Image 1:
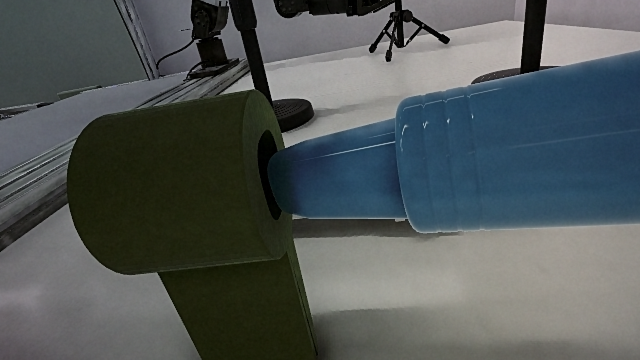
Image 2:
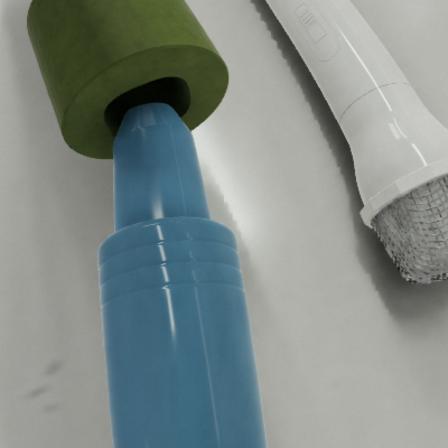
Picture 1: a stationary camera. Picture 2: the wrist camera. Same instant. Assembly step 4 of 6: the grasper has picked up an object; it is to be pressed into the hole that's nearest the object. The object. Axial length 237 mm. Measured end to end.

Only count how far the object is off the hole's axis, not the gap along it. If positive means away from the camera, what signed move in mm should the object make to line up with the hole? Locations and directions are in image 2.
-2.5 mm

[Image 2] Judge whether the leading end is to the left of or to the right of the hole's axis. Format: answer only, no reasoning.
Left

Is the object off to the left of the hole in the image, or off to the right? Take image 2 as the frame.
It's off to the left.

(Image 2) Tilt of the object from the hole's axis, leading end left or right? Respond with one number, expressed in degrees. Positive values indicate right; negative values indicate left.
14.1

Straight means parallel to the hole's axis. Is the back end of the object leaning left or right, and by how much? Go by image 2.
Left, 14.1°

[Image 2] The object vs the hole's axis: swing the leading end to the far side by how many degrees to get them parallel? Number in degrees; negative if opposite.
-6.9
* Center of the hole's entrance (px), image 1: (272, 174)
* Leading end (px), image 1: (281, 181)
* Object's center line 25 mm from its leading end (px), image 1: (367, 171)
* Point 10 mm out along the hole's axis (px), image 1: (307, 169)
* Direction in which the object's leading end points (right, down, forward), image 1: [-0.92, 0.11, 0.38]
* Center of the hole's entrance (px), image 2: (148, 110)
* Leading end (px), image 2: (151, 121)
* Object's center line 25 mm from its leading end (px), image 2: (161, 204)
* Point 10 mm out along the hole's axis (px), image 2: (162, 139)
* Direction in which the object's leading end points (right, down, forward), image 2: [-0.11, -0.96, 0.28]
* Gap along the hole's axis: 2.1 mm
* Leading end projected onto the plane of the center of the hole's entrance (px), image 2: (148, 115)
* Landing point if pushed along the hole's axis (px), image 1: (274, 182)

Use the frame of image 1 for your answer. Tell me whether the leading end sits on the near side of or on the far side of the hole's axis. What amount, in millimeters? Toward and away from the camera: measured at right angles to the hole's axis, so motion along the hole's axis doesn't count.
0.5 mm to the far side

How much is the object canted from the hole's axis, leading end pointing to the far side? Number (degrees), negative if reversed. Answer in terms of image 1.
15.7

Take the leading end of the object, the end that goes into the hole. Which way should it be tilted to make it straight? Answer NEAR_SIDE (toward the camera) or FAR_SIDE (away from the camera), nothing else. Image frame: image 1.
NEAR_SIDE
